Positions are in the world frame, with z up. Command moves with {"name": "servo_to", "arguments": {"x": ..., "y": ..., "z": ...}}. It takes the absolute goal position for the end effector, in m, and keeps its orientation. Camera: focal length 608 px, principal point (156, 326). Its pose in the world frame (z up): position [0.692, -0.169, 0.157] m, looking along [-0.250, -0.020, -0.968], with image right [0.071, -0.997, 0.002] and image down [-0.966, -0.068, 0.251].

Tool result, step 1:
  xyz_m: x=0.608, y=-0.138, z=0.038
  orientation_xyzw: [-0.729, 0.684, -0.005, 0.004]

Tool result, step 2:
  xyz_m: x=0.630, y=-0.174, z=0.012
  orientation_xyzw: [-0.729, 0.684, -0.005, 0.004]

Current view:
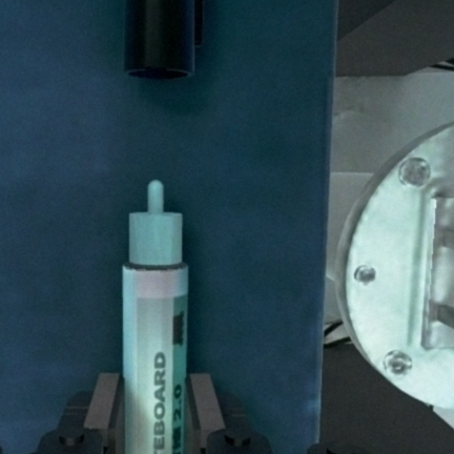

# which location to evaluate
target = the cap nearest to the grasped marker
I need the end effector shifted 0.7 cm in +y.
{"name": "servo_to", "arguments": {"x": 0.630, "y": -0.167, "z": 0.012}}
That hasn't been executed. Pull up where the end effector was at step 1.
x=0.608, y=-0.138, z=0.038
